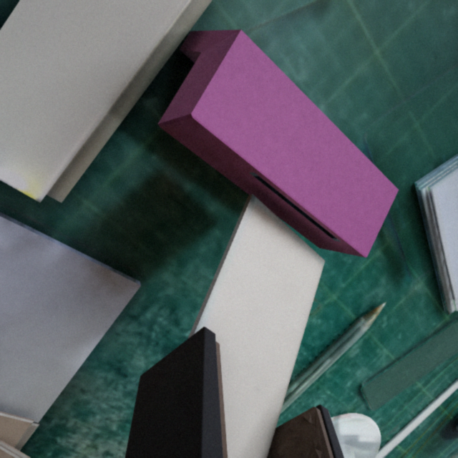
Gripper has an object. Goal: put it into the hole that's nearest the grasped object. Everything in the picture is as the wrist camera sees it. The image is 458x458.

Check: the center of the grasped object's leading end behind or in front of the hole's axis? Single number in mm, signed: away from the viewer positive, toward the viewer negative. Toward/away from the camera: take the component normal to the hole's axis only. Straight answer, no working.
11.3
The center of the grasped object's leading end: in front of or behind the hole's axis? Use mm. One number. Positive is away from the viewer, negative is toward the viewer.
11.3
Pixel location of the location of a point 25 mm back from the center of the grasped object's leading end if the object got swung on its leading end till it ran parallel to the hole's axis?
[258, 286]
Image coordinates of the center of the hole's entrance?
[298, 209]
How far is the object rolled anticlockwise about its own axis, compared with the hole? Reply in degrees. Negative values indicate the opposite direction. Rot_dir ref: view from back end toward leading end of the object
3
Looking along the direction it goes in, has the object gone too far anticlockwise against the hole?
Yes
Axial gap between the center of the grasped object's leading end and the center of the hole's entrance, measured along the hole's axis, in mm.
4.9 mm
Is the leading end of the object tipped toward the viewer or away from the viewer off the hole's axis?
Away
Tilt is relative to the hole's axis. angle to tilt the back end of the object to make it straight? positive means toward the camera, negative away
-20°
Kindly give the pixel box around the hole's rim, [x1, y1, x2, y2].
[253, 176, 337, 239]
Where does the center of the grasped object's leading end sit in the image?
[289, 228]
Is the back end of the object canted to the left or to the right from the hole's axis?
Right
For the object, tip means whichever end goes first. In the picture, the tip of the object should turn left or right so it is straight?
right
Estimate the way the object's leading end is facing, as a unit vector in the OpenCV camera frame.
[0.35, -0.79, 0.50]
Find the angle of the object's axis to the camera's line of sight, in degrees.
57
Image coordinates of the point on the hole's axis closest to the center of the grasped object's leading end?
[292, 221]
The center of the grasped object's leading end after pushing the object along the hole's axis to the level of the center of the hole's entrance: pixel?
[294, 217]
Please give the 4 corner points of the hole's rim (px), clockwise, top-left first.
[253, 176], [259, 176], [337, 239], [331, 238]
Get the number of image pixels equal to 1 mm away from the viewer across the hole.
0.8
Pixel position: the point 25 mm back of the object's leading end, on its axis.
[269, 284]
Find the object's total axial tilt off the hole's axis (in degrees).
21
